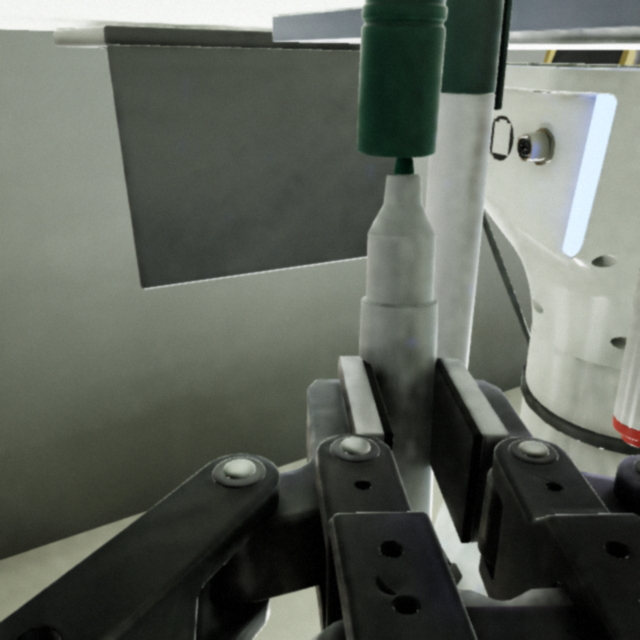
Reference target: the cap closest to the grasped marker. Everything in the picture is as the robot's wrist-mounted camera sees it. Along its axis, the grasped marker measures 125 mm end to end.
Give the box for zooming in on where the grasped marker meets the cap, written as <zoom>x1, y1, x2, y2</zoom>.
<zoom>350, 140, 500, 290</zoom>
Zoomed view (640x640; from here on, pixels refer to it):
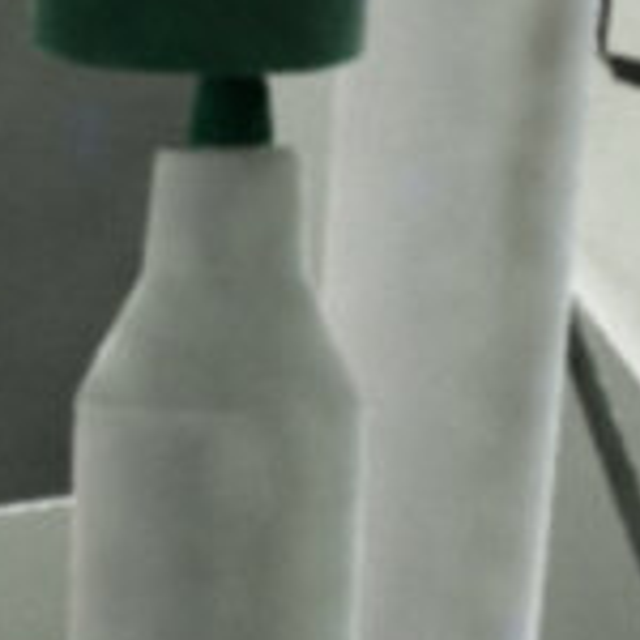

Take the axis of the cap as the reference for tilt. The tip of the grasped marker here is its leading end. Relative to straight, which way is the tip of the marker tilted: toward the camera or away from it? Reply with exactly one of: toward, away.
away

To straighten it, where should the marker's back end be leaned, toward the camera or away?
It should be leaned away from the camera.

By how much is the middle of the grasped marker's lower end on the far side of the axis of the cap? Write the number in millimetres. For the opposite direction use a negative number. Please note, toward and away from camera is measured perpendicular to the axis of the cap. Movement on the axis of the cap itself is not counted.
0.3

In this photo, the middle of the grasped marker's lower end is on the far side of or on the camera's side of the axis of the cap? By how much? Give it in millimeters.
0.3 mm to the far side

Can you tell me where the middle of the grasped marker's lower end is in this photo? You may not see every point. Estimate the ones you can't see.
[232, 61]

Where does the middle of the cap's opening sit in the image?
[195, 51]

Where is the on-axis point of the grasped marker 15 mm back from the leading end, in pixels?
[223, 377]

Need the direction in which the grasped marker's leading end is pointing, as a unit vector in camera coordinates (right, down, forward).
[0.00, -0.98, -0.22]

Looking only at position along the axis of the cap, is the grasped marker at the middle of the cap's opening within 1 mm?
yes

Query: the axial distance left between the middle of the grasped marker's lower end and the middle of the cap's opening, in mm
0.5

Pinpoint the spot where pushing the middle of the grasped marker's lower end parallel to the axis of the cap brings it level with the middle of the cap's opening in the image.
[233, 51]

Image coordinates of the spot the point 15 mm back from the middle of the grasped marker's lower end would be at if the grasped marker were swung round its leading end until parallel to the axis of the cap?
[218, 370]

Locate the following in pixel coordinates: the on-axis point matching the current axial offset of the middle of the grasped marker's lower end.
[195, 61]
